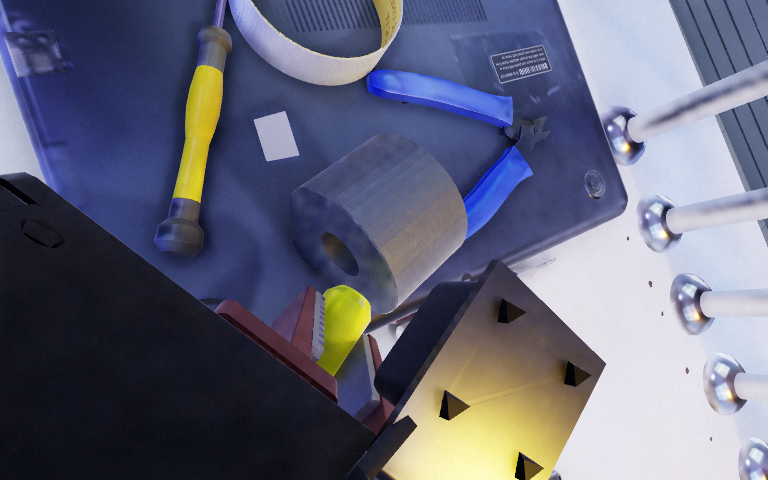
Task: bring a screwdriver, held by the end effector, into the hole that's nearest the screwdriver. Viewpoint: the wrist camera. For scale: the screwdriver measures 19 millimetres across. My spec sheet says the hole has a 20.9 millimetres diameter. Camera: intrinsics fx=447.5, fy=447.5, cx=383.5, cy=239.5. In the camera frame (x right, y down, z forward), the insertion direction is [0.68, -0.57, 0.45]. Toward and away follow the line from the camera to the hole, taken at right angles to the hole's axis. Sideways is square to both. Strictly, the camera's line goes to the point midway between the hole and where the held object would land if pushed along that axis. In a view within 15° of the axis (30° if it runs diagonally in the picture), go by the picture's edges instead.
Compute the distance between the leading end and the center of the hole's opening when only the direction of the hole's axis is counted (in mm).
9.6 mm
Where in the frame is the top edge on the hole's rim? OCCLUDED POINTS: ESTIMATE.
x=322, y=233
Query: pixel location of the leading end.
x=354, y=296
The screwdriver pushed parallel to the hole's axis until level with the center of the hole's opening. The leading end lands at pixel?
x=373, y=279
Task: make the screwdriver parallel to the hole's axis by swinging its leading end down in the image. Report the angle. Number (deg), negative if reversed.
13.3
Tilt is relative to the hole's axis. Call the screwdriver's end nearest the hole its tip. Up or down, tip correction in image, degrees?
Down 13.3°
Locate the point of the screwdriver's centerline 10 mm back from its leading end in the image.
x=339, y=319
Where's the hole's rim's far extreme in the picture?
x=333, y=261
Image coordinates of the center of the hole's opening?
x=339, y=254
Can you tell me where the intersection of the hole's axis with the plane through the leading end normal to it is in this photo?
x=321, y=269
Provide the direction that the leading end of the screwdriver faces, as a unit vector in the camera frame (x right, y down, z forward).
[0.52, -0.74, 0.41]
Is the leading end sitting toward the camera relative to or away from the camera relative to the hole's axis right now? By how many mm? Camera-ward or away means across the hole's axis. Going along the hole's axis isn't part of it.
toward, 9.8 mm
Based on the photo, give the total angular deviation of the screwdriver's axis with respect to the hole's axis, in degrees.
13.5°
